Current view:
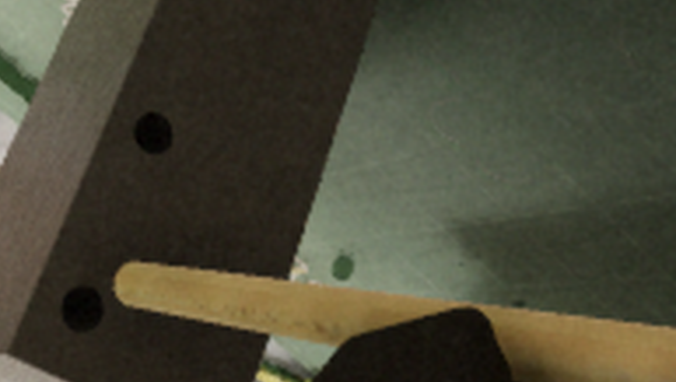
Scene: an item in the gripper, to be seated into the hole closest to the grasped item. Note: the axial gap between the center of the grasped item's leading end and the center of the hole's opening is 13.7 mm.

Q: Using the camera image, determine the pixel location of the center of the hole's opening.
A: [82, 308]
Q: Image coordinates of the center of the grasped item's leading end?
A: [132, 283]
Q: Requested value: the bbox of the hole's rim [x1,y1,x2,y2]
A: [61, 285, 103, 332]
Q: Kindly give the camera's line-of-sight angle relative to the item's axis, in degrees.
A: 26
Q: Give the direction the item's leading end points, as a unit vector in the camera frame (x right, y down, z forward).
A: [-0.52, 0.12, 0.84]
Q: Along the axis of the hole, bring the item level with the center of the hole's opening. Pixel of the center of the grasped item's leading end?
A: [85, 289]
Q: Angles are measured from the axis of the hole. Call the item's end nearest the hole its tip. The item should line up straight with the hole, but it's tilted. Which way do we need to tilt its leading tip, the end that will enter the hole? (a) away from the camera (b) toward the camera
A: b
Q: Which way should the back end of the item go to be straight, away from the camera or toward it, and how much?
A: Away from the camera, 2 degrees.
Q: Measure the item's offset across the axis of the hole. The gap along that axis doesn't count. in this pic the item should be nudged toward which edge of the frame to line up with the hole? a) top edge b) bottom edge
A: b
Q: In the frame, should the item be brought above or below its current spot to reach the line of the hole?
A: Below
